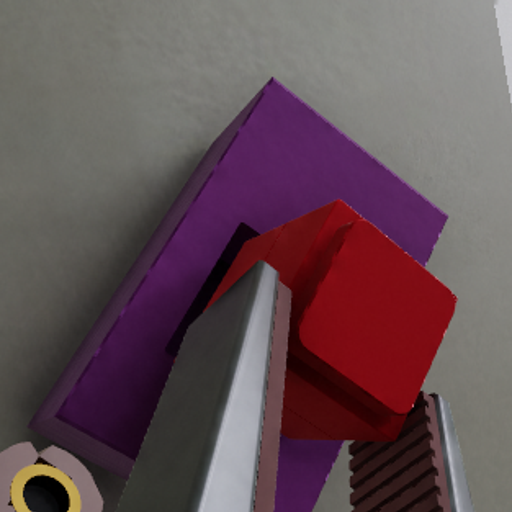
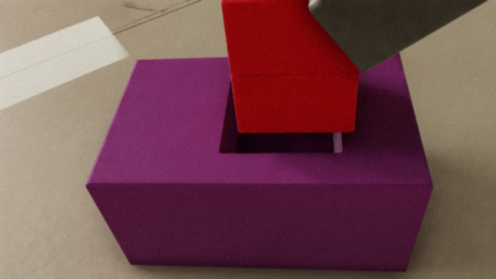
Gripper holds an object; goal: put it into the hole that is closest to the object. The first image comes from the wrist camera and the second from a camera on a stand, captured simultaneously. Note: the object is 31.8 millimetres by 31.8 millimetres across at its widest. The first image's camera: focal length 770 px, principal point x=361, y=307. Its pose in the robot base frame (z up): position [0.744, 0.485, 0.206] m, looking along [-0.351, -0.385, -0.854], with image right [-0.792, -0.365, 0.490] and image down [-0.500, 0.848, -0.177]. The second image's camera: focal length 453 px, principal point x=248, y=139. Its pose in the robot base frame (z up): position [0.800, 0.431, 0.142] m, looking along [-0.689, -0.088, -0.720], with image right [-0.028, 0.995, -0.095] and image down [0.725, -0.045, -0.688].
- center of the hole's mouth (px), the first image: x=269, y=325
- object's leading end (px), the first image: x=268, y=340
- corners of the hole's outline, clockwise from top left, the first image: x=241, y=220, x=360, y=304, x=297, y=432, x=163, y=350
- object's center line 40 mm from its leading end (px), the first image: x=372, y=318
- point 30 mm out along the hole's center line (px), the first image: x=329, y=301
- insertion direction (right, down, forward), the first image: [-0.49, 0.18, 0.85]
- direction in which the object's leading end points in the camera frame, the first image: [-0.56, 0.13, 0.82]
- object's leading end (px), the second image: x=296, y=98
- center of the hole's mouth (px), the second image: x=281, y=110
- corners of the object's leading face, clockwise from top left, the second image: x=248, y=70, x=346, y=68, x=354, y=132, x=238, y=133
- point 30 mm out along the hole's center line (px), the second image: x=276, y=26
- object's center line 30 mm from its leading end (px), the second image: x=293, y=4
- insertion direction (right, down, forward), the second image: [0.09, 0.69, 0.72]
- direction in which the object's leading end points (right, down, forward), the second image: [0.09, 0.75, 0.66]
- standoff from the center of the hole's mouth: 5 mm
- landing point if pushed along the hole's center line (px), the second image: x=296, y=110
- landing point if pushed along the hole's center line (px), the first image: x=260, y=343
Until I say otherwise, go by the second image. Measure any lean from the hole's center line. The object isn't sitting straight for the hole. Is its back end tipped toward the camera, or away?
Away
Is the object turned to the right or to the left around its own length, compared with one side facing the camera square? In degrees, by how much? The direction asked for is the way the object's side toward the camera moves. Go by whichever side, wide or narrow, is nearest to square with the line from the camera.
left, 1.6°
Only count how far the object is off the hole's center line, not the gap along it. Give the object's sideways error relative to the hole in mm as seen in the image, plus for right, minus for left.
+5 mm
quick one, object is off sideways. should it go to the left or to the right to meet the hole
to the left
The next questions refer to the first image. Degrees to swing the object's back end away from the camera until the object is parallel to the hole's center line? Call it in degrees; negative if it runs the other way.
-3.2
